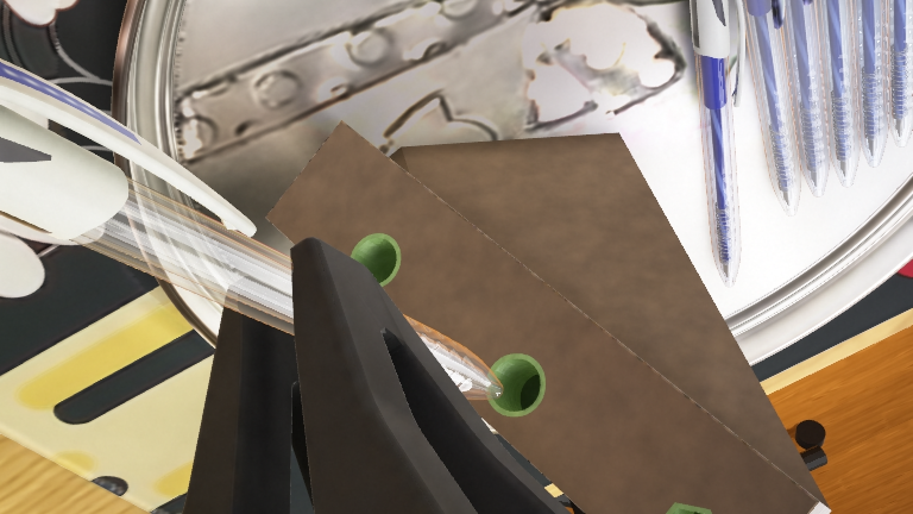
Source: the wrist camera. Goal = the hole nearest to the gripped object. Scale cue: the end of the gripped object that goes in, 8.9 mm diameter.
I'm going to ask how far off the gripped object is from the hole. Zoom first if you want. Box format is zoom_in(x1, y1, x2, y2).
zoom_in(420, 300, 570, 450)
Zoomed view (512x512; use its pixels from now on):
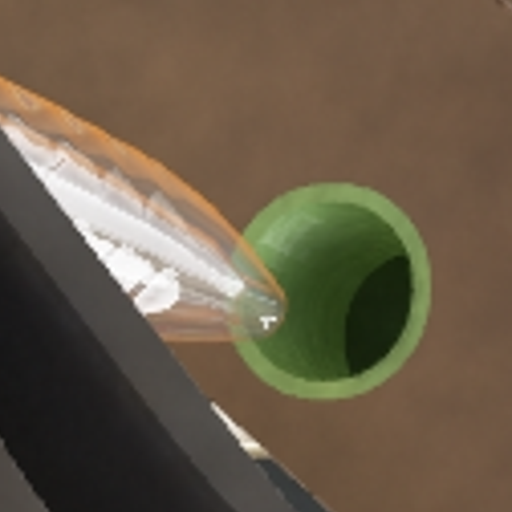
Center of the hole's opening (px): [326, 290]
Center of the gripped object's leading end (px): [257, 307]
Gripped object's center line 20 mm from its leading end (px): [88, 229]
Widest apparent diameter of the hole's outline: 183 px
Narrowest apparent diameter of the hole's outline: 169 px
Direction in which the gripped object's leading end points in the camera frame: [0.44, 0.30, 0.84]
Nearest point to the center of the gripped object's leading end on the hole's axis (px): [284, 271]
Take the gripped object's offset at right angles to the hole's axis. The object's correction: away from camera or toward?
Toward the camera.
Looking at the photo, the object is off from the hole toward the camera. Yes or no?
No
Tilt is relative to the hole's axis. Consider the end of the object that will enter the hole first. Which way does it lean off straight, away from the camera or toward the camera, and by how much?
Toward the camera, 4°
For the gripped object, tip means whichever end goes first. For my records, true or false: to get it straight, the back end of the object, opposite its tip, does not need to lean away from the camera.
True
